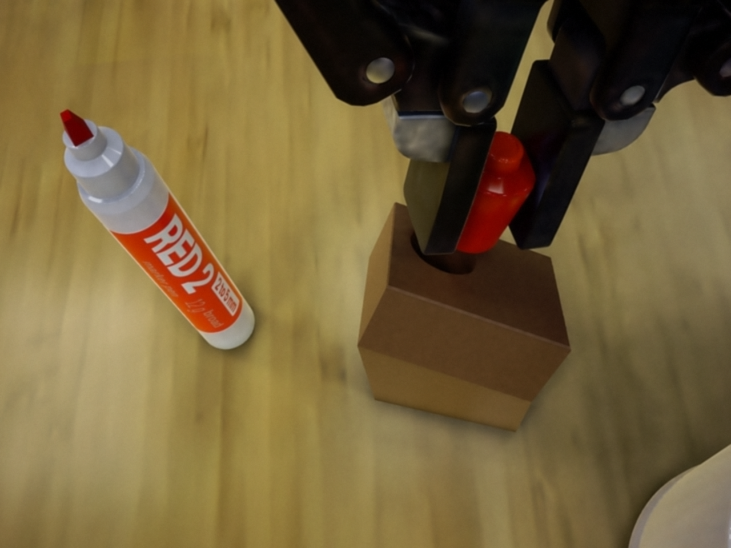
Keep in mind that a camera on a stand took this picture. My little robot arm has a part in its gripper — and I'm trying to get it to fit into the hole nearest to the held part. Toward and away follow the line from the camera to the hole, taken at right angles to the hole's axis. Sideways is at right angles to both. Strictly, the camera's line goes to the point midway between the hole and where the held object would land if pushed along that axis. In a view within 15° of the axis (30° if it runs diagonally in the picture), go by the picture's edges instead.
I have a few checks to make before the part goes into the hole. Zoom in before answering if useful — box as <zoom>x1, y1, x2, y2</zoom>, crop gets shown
<zoom>310, 50, 570, 310</zoom>
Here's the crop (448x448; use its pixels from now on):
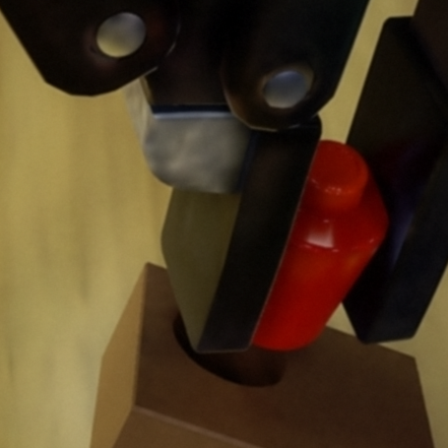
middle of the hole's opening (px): (229, 344)
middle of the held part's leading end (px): (271, 305)
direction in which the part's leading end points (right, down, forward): [-0.14, 0.53, 0.84]
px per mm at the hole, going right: 7.0
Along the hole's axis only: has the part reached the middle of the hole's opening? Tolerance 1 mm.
no
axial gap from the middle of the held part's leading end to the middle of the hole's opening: 9 mm
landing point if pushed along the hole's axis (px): (244, 354)
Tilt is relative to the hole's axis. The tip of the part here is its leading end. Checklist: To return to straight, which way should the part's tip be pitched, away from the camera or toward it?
The tip should be pitched 21° toward the camera.
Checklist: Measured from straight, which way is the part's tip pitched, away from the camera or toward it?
The tip is pitched 21° away from the camera.
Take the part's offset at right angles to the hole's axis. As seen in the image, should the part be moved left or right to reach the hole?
Left
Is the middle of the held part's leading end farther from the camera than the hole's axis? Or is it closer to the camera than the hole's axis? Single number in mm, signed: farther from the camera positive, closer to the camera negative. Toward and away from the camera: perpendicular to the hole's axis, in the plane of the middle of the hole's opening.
0
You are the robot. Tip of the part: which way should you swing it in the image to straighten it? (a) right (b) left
b
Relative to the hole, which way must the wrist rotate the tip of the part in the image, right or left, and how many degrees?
Left, 3 degrees
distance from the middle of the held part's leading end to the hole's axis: 3 mm
